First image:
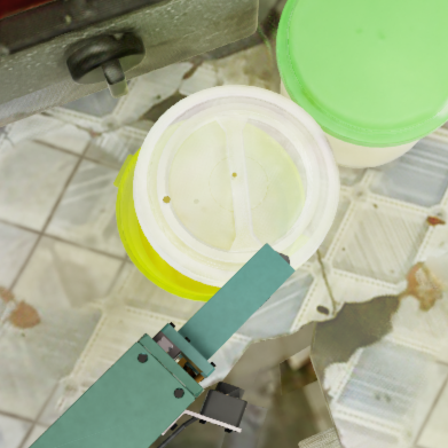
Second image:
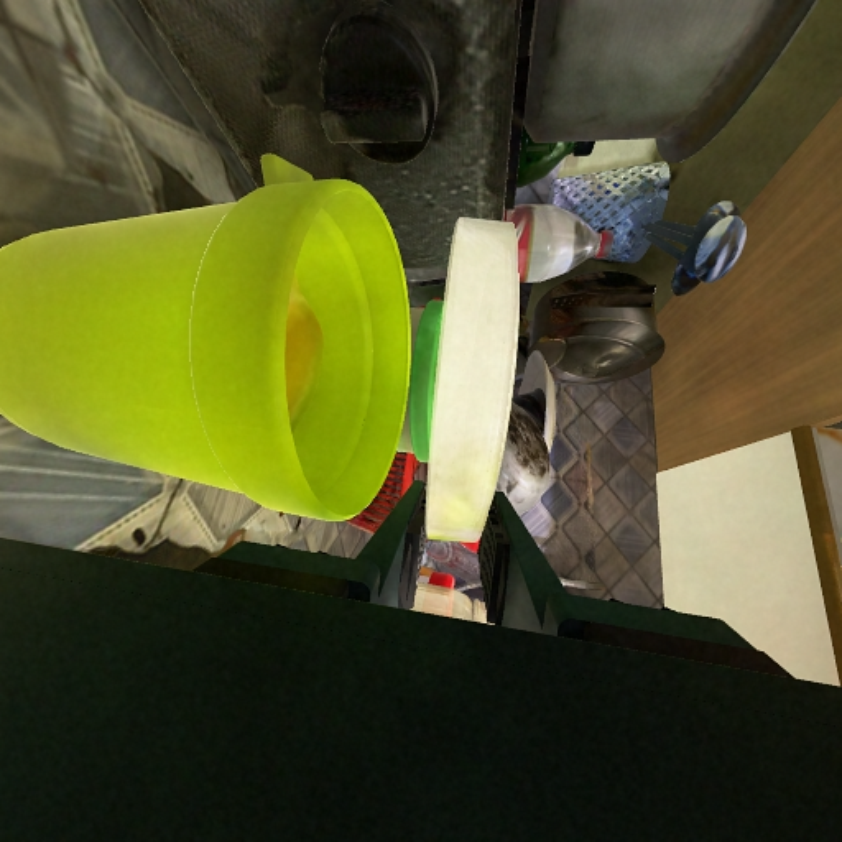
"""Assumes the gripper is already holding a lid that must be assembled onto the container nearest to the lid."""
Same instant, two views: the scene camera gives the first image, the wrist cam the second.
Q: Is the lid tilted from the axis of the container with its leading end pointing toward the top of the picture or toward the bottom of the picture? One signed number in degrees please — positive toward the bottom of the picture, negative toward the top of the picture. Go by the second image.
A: -1
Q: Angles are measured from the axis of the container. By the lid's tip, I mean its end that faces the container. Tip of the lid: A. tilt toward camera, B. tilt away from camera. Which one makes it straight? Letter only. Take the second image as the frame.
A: B
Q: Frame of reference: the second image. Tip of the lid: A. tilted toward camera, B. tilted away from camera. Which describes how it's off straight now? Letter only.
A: A
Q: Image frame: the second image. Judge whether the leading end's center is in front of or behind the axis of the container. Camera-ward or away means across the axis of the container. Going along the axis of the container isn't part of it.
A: behind
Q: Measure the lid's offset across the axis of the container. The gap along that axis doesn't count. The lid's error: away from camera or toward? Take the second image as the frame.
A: Away from the camera.
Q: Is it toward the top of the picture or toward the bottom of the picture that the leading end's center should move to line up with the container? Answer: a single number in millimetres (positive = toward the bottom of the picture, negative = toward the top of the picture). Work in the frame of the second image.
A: -6.5
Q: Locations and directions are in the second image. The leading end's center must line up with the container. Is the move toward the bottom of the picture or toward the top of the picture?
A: up
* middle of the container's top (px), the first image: (212, 206)
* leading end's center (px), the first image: (237, 188)
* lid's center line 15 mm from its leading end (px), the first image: (239, 183)
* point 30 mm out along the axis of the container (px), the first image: (210, 200)
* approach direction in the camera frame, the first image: [-0.16, 0.18, 0.97]
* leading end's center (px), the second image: (443, 387)
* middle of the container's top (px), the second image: (374, 366)
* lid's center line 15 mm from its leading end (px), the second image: (477, 390)
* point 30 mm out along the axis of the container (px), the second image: (447, 371)
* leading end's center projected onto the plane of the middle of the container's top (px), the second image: (386, 382)
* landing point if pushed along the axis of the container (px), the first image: (237, 194)
